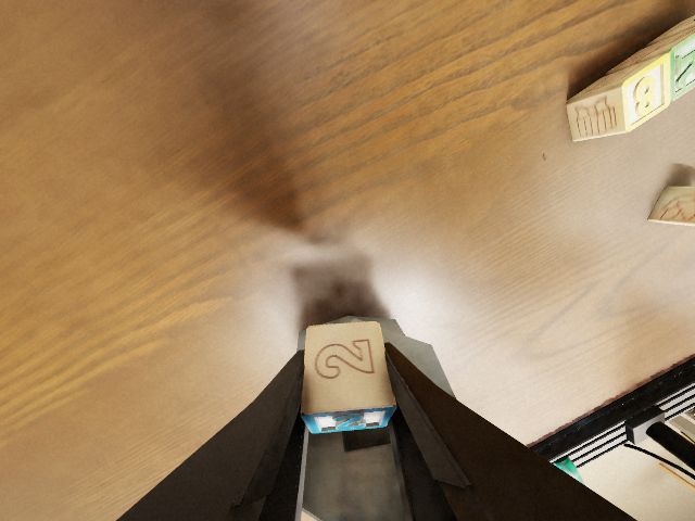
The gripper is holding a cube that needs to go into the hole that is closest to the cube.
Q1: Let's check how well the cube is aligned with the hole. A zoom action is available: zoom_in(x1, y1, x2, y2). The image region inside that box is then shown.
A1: zoom_in(240, 280, 480, 520)
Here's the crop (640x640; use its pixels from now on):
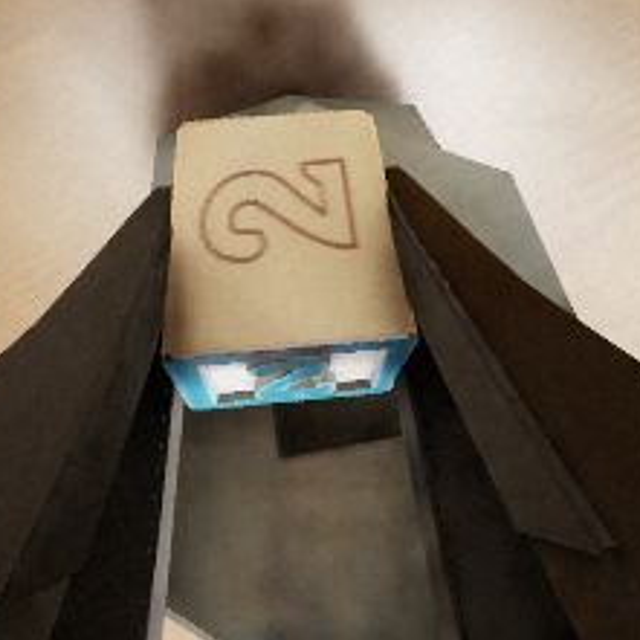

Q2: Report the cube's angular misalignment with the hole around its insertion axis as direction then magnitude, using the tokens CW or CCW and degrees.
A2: CW 4.2

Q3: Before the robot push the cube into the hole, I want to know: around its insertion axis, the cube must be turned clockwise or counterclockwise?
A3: Counterclockwise

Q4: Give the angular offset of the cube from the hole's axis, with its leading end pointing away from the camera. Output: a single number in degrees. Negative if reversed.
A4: 0.6

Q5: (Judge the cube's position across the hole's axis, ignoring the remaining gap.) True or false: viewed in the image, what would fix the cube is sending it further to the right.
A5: True

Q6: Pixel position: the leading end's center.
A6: (284, 289)

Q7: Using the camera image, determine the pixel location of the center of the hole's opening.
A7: (351, 330)

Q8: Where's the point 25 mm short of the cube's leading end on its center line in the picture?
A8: (282, 228)

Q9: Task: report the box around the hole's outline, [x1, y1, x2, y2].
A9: [256, 229, 466, 460]

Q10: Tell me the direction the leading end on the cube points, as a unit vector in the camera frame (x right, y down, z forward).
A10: [0.00, 0.74, 0.68]

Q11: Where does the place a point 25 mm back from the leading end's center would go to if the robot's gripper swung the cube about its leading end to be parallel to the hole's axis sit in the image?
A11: (285, 227)

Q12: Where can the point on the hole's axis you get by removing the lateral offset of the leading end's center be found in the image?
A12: (359, 304)

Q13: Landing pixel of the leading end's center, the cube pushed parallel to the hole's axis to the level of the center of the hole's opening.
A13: (283, 316)
